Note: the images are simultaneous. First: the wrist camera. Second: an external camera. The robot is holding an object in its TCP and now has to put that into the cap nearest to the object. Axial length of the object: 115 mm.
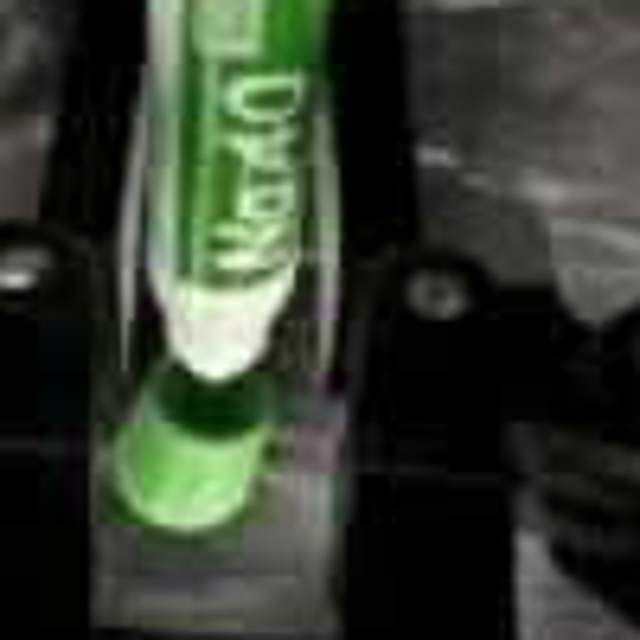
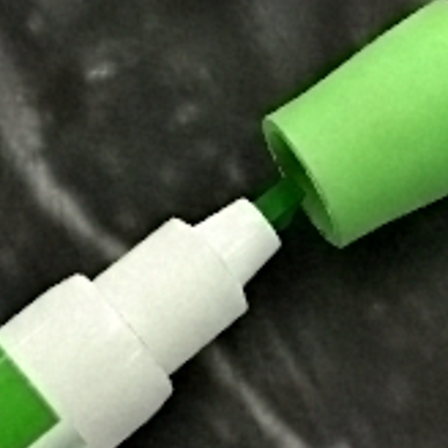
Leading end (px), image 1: [213, 385]
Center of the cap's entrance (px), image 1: [212, 390]
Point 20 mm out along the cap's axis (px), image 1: [244, 310]
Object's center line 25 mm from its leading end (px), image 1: [220, 278]
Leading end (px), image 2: [297, 188]
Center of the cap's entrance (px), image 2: [301, 183]
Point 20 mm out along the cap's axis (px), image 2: [134, 282]
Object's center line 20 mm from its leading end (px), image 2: [148, 310]
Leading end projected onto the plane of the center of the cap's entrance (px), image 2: [301, 186]
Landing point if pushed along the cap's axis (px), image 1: [212, 386]
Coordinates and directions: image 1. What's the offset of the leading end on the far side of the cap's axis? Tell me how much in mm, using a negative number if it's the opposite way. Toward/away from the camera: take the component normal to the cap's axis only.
0.5
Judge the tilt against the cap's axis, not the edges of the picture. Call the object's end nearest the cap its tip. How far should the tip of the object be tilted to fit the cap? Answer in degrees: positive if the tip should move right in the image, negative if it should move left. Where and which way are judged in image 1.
-8°
